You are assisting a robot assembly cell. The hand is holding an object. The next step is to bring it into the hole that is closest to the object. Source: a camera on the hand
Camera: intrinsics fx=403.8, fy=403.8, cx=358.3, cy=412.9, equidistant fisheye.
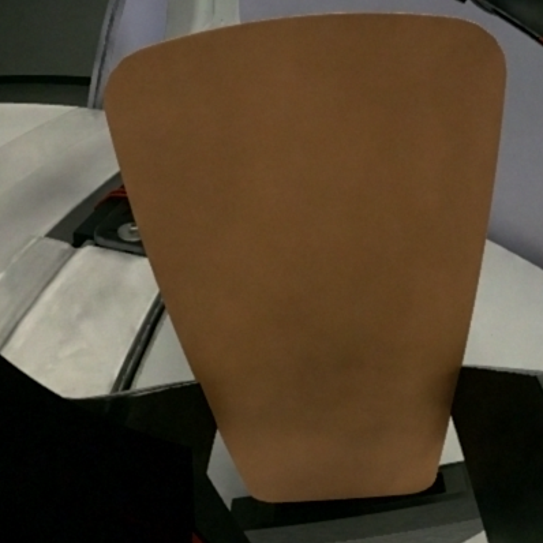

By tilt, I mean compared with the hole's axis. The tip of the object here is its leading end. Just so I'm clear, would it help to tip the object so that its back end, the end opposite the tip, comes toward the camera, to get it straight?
No
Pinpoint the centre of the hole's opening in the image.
x=356, y=497
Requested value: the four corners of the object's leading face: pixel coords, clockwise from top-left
x=266, y=485, x=417, y=475, x=420, y=493, x=265, y=503
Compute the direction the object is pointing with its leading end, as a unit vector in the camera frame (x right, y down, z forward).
[0.03, 0.64, 0.77]
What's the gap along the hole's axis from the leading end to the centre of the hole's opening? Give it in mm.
8.3 mm
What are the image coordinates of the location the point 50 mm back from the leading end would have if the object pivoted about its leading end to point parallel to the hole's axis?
x=307, y=409
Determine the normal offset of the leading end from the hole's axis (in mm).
4.7 mm
